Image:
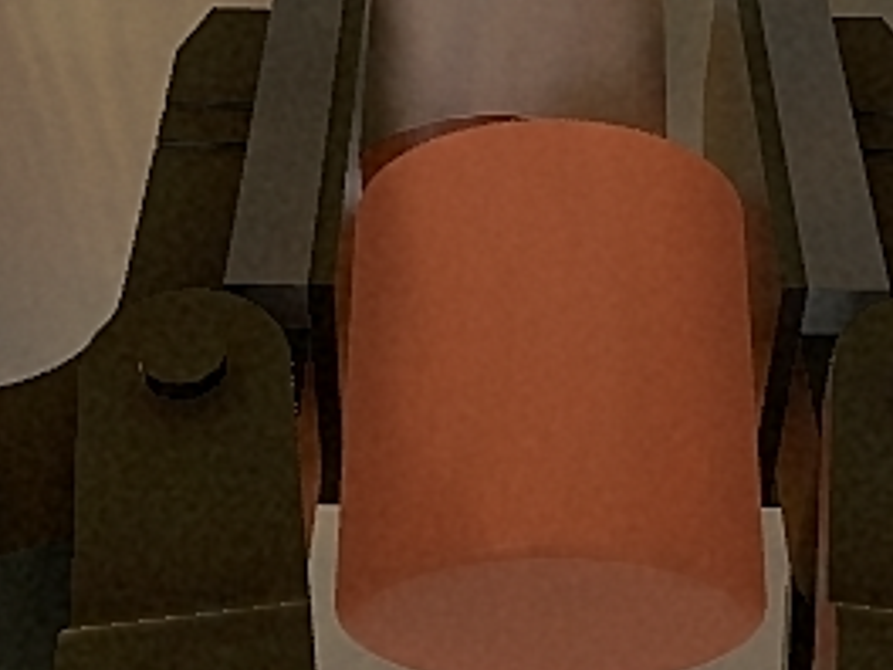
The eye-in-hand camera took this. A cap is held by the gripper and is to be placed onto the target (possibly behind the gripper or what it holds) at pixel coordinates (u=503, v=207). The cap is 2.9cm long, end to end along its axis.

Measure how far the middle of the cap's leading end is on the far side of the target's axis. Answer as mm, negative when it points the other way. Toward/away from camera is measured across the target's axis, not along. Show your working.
Leading end at (549, 224), target at (503, 207)
Gap along the axis ≈ 3.1 mm
Pushed straight on, it lands at (550, 186)
Its miss has a component of 21.7 px closer to the camera
Scale that way ≈ 7.22 px/mm
Offset = 21.7 / 7.22 = 3.0 mm
Final answer: -3.0

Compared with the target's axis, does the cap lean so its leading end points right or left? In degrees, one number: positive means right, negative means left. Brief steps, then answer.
Leading end at (549, 224)
20 mm back along its center line: (550, 495)
If it were straight, that would be at (543, 495)
The difference has a component of 6.5 px right
At about 15.63 px/mm, that's 6.5 / 15.63 = 0.4 mm
Its rear end leans asin(0.4 / 20) = 1° that way, so its leading end points left
Final answer: -1

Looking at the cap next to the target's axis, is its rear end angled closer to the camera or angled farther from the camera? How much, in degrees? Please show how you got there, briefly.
If it were straight, the cap would be seen about 60° from end-on
It's seen about 60° from end-on
Its rear end leans 60 - 60 = 0°
Final answer: 0°
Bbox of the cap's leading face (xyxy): [356, 119, 742, 313]
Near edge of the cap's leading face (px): (554, 118)
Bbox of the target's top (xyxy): [336, 115, 669, 286]
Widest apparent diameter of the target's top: 333 px
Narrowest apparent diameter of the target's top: 171 px
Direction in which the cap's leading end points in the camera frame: [0.00, -0.82, 0.57]
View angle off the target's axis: 59°
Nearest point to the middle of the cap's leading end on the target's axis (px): (502, 244)
